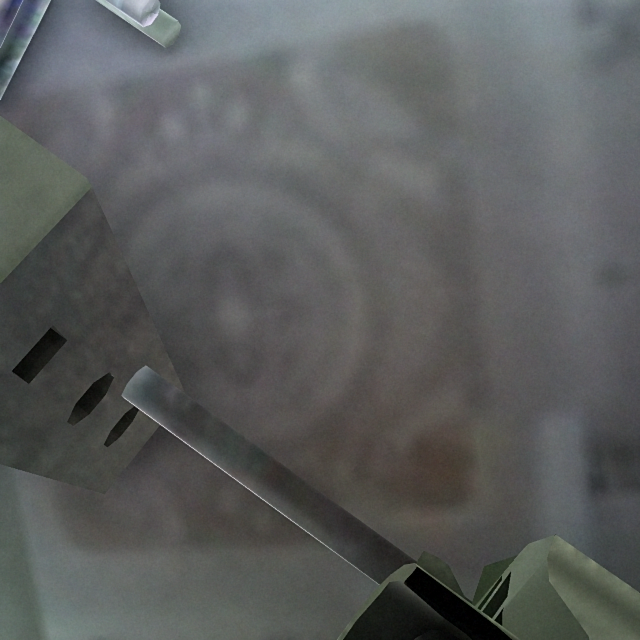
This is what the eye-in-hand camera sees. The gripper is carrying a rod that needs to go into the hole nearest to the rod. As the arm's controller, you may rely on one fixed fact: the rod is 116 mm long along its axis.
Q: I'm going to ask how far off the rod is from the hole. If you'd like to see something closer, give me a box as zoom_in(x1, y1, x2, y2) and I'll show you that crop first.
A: zoom_in(0, 180, 340, 520)
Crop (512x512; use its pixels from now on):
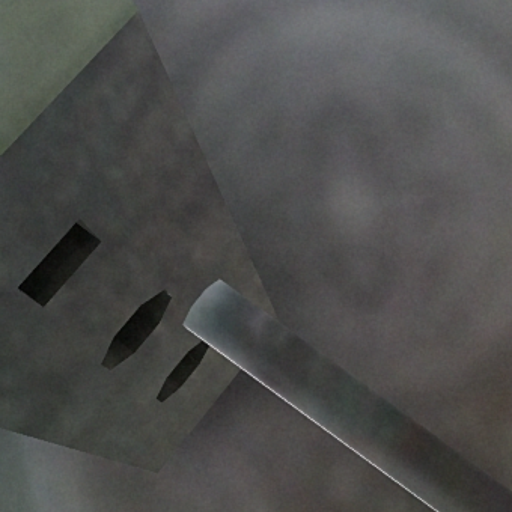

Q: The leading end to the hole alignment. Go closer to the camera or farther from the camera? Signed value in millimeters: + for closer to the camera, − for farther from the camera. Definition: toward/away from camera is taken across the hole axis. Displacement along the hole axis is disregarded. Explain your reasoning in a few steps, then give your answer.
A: Leading end at [203, 303], hole at [137, 329]
Gap along the axis ≈ 3.6 mm
Pushed straight in, it lands at [167, 276]
Its miss has a component of 10.9 px closer to the camera
Scale that way ≈ 3.55 px/mm
Offset = 10.9 / 3.55 = 3.1 mm
Answer: -3.1

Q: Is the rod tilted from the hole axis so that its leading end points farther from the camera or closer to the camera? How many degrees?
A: 0°

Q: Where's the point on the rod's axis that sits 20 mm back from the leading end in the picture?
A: [409, 453]

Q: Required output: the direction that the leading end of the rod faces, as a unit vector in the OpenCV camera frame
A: [-0.82, -0.57, 0.10]

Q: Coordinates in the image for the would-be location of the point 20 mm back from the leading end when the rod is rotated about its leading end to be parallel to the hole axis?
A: [407, 456]

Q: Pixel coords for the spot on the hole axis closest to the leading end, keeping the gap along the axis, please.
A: [172, 356]
